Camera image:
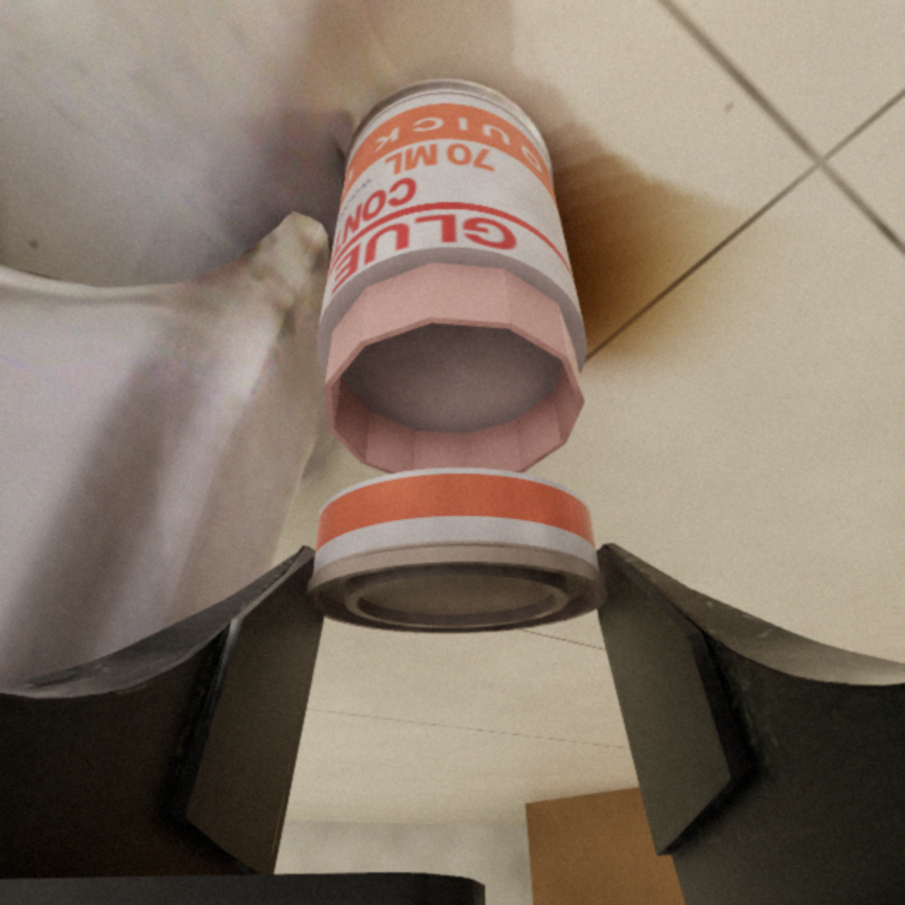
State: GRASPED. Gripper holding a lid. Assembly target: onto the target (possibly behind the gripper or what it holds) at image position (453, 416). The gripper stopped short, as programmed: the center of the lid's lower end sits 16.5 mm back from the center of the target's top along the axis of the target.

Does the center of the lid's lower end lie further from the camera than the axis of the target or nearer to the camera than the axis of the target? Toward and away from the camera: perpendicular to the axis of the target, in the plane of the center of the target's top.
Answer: further

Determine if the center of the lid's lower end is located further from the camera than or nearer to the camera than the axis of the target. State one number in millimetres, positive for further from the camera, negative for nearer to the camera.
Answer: +23.9

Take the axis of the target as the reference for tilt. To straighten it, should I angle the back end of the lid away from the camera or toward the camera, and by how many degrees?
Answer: Toward the camera, 8.3 degrees

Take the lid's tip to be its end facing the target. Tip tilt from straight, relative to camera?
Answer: 8.3° toward the camera.

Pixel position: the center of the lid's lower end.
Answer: [455, 526]

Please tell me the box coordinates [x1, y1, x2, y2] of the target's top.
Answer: [324, 318, 582, 485]

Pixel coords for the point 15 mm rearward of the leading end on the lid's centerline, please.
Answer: [456, 585]

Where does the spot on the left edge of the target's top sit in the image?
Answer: [325, 419]

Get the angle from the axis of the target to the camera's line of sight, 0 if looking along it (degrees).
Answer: 50.4

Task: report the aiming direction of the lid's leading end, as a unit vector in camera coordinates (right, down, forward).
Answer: [-0.02, -0.88, 0.47]

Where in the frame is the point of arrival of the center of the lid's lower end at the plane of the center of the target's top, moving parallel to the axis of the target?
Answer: [454, 472]
